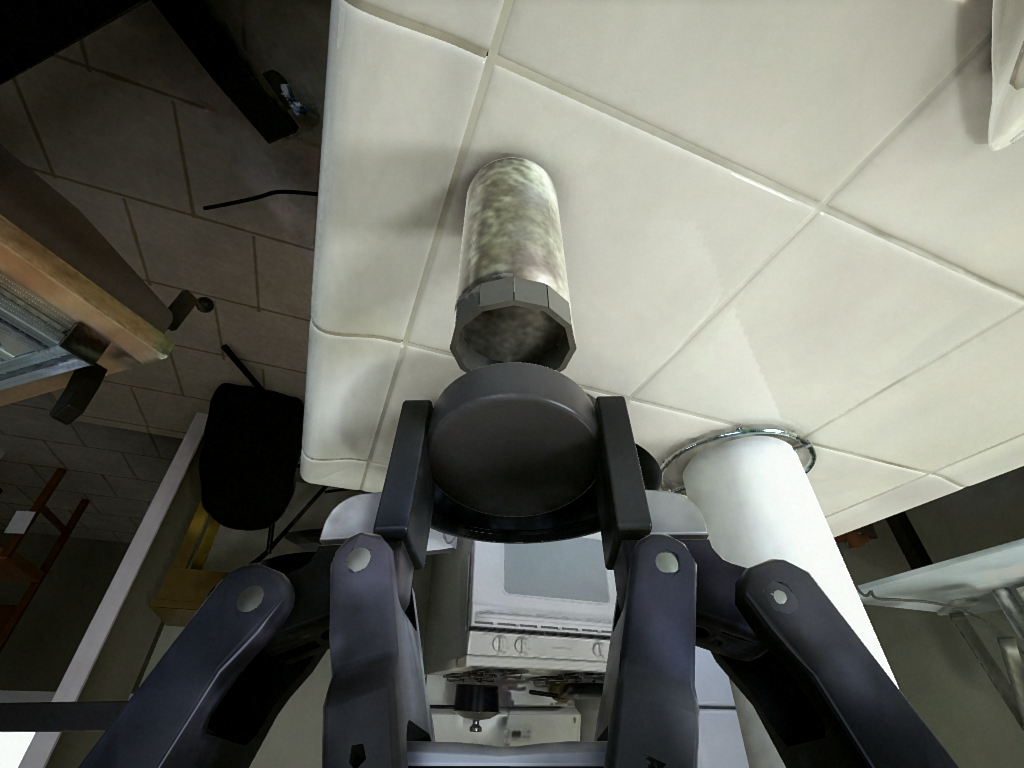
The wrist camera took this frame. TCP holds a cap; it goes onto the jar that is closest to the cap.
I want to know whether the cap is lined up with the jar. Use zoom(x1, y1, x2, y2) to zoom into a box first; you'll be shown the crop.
zoom(390, 210, 720, 540)
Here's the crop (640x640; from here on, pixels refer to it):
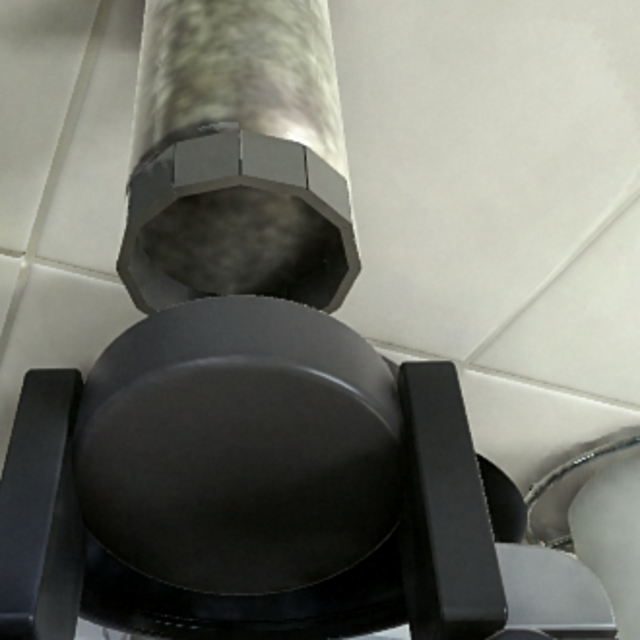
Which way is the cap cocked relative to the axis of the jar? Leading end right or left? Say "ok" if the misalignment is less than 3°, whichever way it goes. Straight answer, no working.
ok
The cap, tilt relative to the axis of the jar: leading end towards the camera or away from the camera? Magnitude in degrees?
Away, 14°
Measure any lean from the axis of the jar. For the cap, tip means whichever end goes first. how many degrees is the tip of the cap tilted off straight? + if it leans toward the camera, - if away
-14°
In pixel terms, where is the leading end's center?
(240,424)
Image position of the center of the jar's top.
(238,269)
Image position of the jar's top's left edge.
(115,270)
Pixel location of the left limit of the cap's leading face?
(79,424)
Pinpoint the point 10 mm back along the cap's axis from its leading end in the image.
(240,476)
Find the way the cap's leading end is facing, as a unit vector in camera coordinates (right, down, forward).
[0.00, -0.62, 0.78]
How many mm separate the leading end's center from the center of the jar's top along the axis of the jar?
29.4 mm
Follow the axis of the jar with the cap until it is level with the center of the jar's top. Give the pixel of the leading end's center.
(239,270)
